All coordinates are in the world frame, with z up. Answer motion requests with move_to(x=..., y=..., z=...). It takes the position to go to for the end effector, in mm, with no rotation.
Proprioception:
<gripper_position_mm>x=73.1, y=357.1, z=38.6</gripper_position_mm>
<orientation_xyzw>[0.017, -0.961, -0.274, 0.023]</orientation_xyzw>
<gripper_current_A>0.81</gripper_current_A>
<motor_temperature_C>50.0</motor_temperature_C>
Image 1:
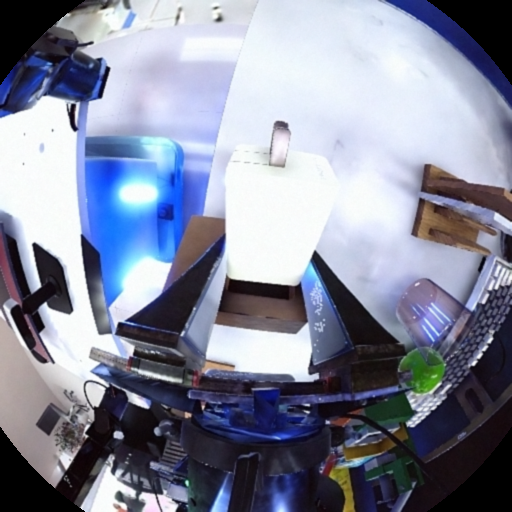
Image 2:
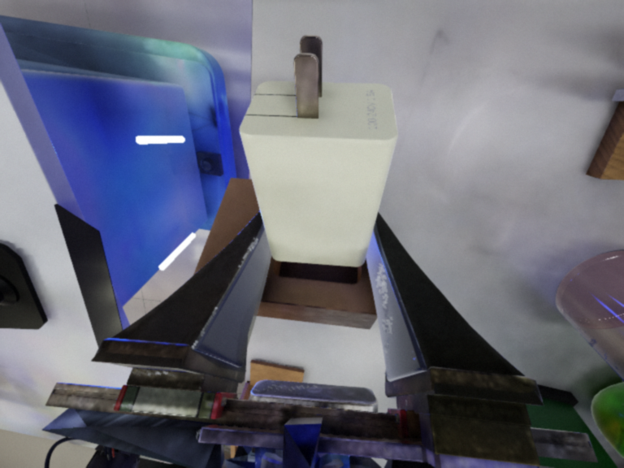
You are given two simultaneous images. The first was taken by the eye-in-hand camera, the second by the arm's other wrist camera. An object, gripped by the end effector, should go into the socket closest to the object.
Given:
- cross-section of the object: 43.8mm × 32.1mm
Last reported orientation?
[0.017, -0.961, -0.274, 0.023]
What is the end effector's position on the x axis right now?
73.1
